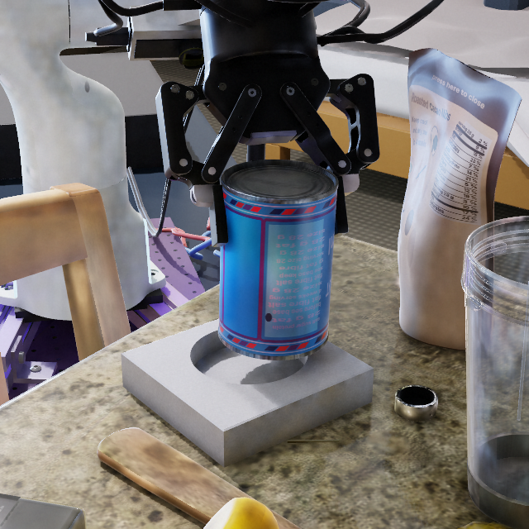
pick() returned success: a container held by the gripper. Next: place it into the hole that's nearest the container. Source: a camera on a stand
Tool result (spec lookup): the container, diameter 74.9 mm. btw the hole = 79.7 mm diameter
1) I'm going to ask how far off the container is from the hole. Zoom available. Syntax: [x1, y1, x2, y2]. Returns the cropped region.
[110, 90, 430, 410]
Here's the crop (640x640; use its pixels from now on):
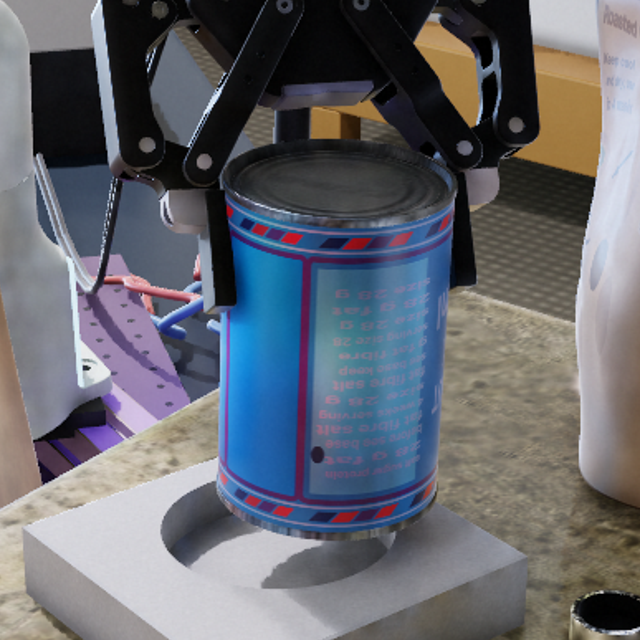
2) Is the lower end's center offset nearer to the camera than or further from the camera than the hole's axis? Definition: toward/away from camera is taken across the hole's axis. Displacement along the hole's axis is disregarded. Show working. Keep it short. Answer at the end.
Lower end at (326, 487), hole at (278, 527)
Gap along the axis ≈ 12.9 mm
Pushed straight in, it lands at (326, 520)
Its miss has a component of 6.7 px further from the camera
Scale that way ≈ 1.47 px/mm
Offset = 6.7 / 1.47 = 4.6 mm
Answer: further
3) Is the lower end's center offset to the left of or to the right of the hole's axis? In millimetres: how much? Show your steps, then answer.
Lower end at (326, 487), hole at (278, 527)
Gap along the axis ≈ 12.9 mm
Pushed straight in, it lands at (326, 520)
Its miss has a component of 48.3 px to the right
Scale that way ≈ 2.94 px/mm
Offset = 48.3 / 2.94 = 16.4 mm
Answer: right, 16.4 mm
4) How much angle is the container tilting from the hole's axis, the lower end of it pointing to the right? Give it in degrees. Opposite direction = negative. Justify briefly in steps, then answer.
Lower end at (326, 487)
50 mm back along its center line: (332, 352)
If it were straight, that would be at (327, 354)
The difference has a component of 4.9 px to the right
At about 3.04 px/mm, that's 4.9 / 3.04 = 1.6 mm
Its tail end leans asin(1.6 / 50) = 2° that way, so its lower end points to the left
Answer: -2
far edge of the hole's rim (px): (279, 470)
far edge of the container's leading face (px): (325, 437)
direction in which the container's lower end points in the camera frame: [-0.03, 0.91, 0.41]
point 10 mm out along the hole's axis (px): (278, 501)
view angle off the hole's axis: 60°
